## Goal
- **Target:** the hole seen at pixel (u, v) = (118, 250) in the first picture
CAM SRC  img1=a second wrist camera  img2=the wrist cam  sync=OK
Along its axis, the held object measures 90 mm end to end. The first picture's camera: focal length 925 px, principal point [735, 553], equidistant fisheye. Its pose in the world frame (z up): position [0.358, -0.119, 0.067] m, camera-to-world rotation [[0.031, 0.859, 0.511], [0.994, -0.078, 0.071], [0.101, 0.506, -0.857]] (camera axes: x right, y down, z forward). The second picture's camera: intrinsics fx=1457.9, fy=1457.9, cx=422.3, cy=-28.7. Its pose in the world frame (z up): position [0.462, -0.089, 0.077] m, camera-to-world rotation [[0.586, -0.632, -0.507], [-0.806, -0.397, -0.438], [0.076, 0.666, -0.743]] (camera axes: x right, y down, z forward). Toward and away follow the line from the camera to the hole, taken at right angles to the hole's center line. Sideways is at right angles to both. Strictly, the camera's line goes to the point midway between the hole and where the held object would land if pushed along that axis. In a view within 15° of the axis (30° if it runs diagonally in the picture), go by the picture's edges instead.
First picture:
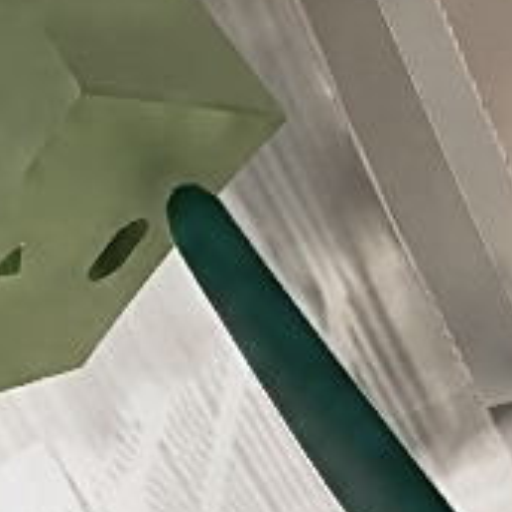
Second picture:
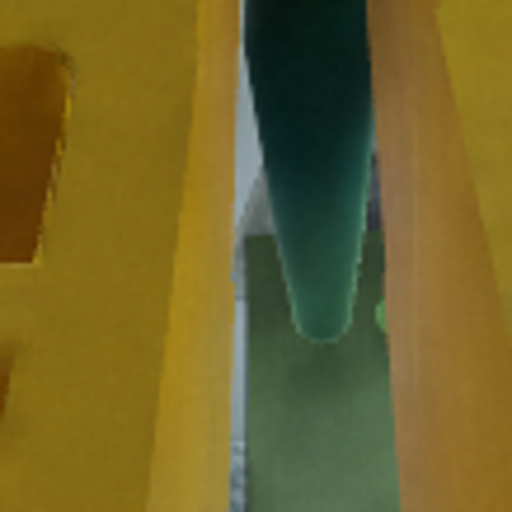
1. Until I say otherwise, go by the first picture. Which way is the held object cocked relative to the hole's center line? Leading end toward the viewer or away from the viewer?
Away
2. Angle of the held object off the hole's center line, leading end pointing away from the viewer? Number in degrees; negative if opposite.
4.0
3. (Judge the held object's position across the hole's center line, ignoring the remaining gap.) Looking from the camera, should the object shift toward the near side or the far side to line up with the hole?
Far side
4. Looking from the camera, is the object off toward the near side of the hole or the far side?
Near side
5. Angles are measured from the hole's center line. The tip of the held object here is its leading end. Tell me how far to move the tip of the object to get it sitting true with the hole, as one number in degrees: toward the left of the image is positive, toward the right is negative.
2.8°
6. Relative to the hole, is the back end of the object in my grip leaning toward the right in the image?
No
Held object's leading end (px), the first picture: [179, 192]
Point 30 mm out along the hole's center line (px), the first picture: [312, 509]
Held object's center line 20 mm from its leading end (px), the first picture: [302, 377]
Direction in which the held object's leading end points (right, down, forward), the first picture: [-0.59, -0.79, -0.17]
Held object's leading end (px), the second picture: [322, 328]
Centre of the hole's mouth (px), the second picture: [416, 313]
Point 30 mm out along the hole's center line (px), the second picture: [426, 176]
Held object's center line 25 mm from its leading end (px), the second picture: [319, 241]
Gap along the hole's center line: 2.2 mm
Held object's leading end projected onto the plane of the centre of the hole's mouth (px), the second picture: [323, 336]
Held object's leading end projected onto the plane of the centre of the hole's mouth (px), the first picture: [166, 174]
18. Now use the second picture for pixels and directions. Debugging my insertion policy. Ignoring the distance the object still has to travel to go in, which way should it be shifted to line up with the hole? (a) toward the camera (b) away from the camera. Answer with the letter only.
b
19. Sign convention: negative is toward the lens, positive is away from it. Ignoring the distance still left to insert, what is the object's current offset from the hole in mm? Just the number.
-2.4
